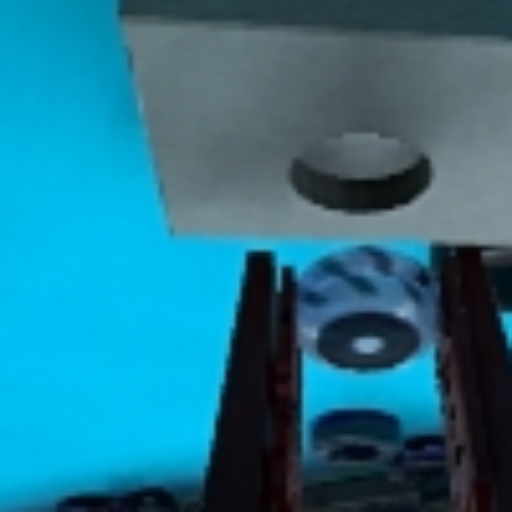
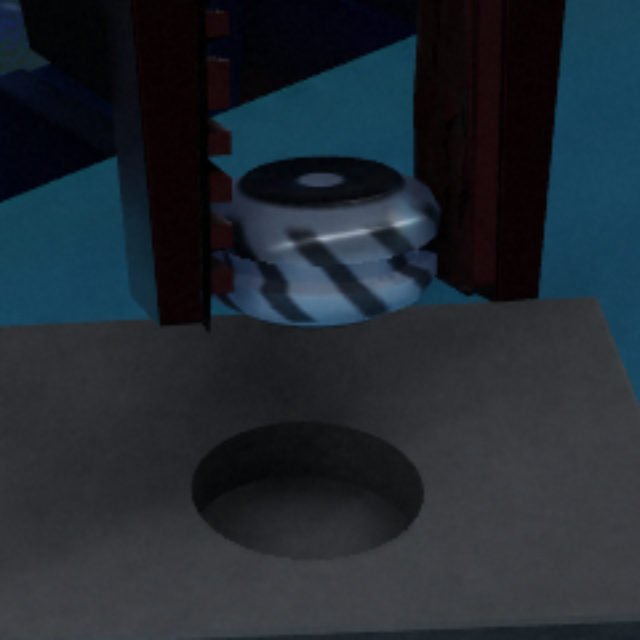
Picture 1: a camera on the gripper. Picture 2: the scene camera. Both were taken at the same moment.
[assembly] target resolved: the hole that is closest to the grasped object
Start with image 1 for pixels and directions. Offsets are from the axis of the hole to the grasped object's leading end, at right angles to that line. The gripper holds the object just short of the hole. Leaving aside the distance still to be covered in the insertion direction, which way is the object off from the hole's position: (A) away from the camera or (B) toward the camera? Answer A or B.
B

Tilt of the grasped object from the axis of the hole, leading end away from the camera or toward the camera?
Away
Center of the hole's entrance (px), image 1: (361, 176)
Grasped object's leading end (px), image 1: (365, 281)
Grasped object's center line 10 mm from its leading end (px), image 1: (367, 333)
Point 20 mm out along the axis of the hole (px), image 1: (364, 285)
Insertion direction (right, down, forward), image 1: [-0.06, -0.92, 0.38]
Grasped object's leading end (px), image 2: (316, 301)
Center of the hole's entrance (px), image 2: (306, 488)
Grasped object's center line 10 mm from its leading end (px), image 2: (319, 199)
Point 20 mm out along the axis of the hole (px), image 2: (319, 320)
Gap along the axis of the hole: 20.6 mm
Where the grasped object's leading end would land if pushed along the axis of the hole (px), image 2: (303, 473)
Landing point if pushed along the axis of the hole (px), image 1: (362, 168)

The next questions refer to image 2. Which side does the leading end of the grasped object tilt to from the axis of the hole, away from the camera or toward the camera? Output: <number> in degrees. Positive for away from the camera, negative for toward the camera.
-12

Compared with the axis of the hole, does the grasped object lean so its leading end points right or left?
Right

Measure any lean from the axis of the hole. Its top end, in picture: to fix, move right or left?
right
